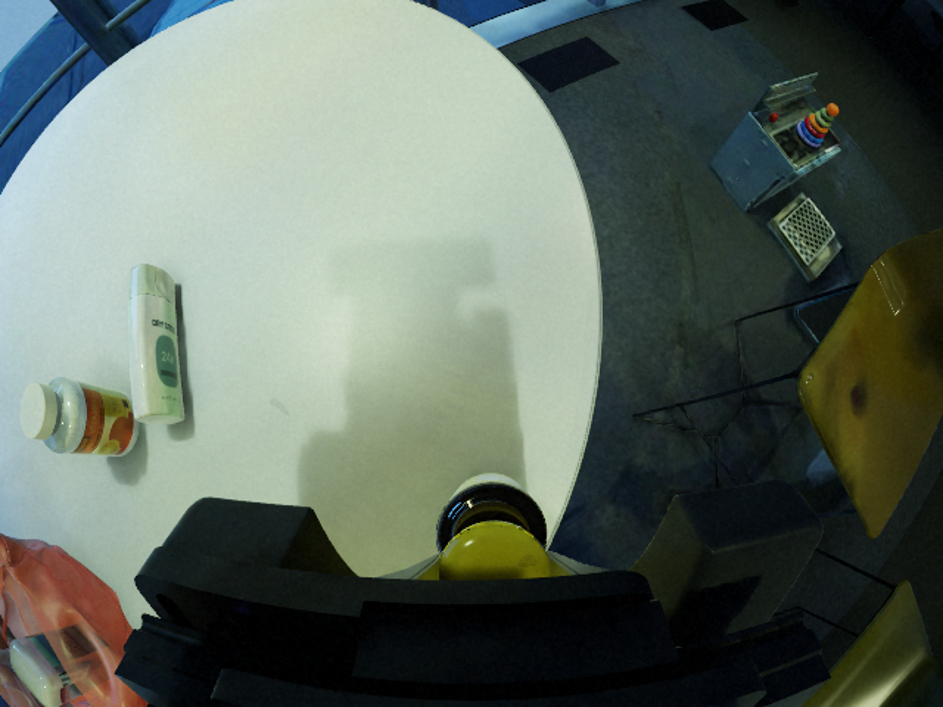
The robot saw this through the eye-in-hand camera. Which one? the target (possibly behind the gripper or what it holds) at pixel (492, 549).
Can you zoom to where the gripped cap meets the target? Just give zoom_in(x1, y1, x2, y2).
zoom_in(420, 480, 600, 660)
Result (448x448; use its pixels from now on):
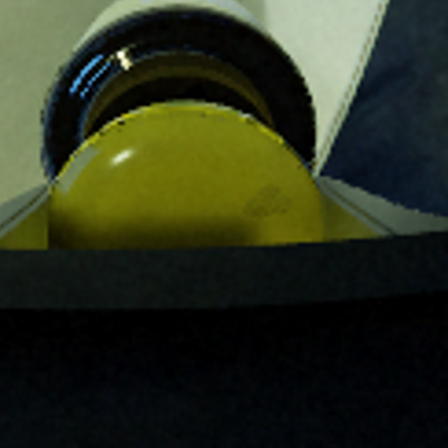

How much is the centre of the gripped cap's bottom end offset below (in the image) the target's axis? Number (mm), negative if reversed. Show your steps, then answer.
Leading end at (184, 229), target at (180, 172)
Gap along the axis ≈ 7.9 mm
Pushed straight on, it lands at (183, 215)
Its miss has a component of 43.1 px down in the image
Scale that way ≈ 6.02 px/mm
Offset = 43.1 / 6.02 = 7.2 mm
Answer: 7.2
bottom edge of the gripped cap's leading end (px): (183, 351)
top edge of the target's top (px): (180, 74)
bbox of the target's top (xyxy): [79, 75, 281, 265]
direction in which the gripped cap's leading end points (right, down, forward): [0.04, 0.28, 0.96]
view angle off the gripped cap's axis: 13°
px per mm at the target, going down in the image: 6.1
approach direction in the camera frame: [0.04, 0.22, 0.98]
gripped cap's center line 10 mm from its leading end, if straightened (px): (185, 248)
